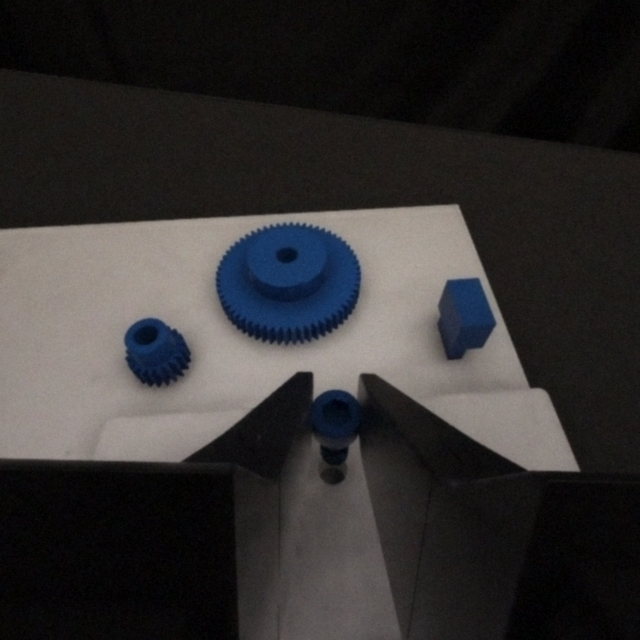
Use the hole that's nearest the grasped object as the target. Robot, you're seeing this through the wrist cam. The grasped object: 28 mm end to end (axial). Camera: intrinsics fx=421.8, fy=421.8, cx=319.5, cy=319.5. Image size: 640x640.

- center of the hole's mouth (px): [332, 469]
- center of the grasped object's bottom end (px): [334, 451]
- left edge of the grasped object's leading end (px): [320, 450]
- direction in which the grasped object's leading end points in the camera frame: [0.01, 0.59, 0.81]
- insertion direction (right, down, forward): [0.01, 0.58, 0.82]
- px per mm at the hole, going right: 3.3
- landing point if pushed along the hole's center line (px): [333, 460]

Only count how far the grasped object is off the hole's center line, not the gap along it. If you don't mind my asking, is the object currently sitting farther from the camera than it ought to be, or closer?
farther

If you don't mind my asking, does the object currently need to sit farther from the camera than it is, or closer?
closer

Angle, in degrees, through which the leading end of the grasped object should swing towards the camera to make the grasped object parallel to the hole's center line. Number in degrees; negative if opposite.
-1
